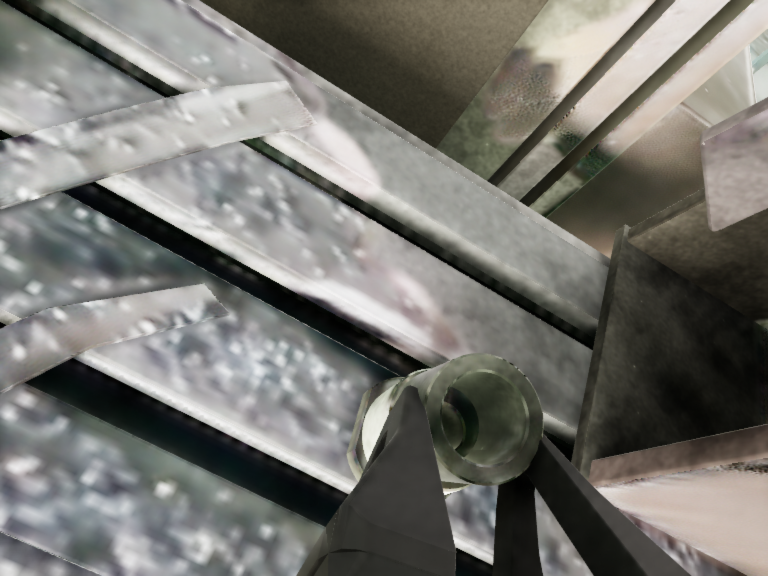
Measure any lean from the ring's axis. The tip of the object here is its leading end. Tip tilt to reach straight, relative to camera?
14.6° toward the camera.
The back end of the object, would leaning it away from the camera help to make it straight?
Yes
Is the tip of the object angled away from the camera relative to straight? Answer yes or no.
yes
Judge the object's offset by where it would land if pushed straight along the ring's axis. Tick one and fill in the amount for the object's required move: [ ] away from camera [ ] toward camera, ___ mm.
Away from camera, 4.2 mm
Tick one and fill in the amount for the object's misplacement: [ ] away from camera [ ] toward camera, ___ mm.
Toward camera, 4.2 mm
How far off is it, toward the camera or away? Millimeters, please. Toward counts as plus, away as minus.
+4.2 mm
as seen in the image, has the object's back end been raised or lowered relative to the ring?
it's been lowered.
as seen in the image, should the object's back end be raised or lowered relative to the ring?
it should be raised.
